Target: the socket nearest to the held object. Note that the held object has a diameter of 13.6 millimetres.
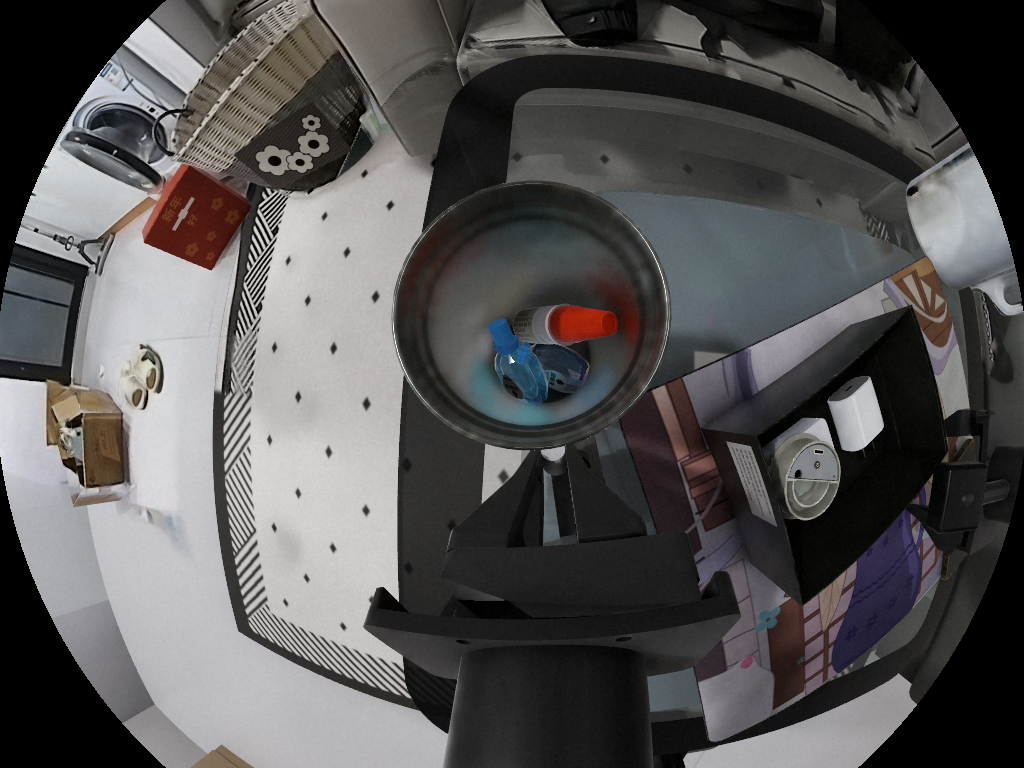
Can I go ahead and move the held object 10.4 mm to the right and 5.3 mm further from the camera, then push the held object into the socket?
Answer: Yes. It's already straight, so go ahead.
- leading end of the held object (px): (556,463)
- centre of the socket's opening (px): (576,462)
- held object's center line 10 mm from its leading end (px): (554,454)
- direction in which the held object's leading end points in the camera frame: [0.21, 0.61, 0.77]
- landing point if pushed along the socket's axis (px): (558,474)
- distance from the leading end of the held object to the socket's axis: 11.7 mm
